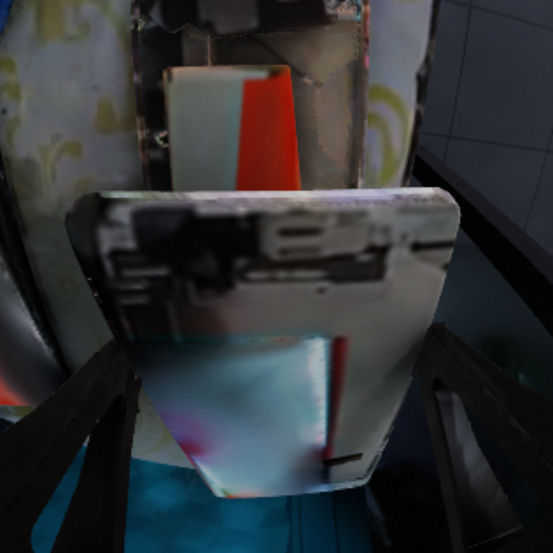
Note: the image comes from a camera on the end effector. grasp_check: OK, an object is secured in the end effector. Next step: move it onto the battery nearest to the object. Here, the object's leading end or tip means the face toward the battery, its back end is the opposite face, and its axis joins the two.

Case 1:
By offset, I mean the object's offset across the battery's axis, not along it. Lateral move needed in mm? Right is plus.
-12.2 mm
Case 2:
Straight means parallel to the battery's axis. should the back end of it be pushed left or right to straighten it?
left
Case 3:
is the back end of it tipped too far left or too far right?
right
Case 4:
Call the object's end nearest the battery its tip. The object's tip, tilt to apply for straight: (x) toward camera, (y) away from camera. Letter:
y
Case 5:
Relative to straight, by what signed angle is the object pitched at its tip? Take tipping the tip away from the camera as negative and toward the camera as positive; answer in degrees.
+8°
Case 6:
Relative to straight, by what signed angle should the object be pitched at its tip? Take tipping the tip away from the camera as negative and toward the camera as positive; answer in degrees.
-8°
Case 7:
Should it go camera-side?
Yes.
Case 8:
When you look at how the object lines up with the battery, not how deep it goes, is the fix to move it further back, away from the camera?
No
